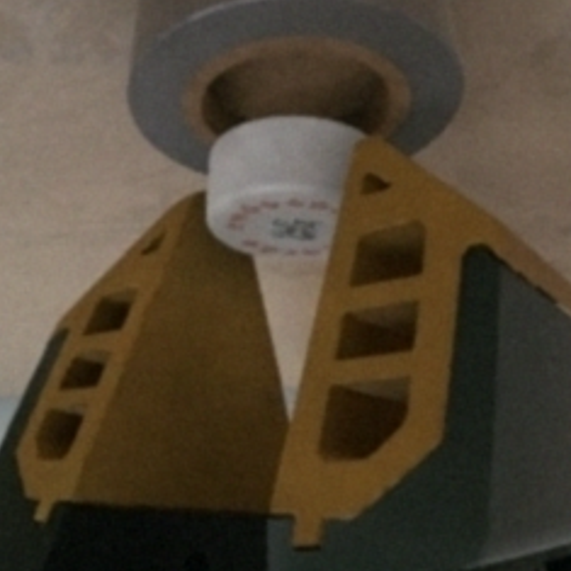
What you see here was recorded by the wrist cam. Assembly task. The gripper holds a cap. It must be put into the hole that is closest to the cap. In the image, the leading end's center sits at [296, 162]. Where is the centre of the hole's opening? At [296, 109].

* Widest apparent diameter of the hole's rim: 191 px
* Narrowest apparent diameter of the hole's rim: 108 px
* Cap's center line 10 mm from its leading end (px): [295, 214]
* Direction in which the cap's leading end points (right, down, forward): [0.00, -0.85, 0.52]
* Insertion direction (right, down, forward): [-0.07, -0.85, 0.52]
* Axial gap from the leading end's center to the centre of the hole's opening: 8.9 mm
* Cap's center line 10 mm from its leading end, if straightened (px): [299, 214]
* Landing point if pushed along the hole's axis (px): [294, 120]
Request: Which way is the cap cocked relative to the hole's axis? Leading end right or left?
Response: Right
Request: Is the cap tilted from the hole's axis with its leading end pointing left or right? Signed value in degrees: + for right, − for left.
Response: +4
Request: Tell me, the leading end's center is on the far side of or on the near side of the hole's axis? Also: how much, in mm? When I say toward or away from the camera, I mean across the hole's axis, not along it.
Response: Far side, 3.6 mm
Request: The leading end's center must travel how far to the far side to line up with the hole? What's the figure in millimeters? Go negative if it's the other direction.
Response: -3.6
